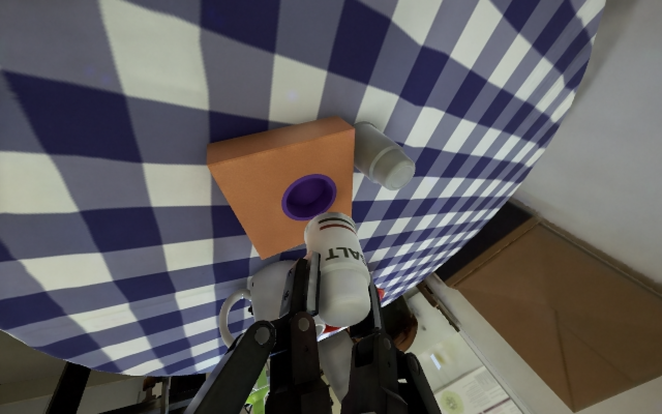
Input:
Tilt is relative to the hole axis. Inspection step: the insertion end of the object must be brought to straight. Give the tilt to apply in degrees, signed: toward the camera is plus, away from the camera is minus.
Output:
18°
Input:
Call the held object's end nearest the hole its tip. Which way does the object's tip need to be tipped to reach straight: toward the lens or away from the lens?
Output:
Toward the lens, by 18°.
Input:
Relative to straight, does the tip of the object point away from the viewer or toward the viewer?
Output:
away
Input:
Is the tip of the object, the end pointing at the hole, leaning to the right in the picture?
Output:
Yes
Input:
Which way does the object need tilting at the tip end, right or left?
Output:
Left
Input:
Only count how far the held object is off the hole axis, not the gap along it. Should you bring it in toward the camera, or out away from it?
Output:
In toward the camera
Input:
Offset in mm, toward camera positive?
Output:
-10.4 mm
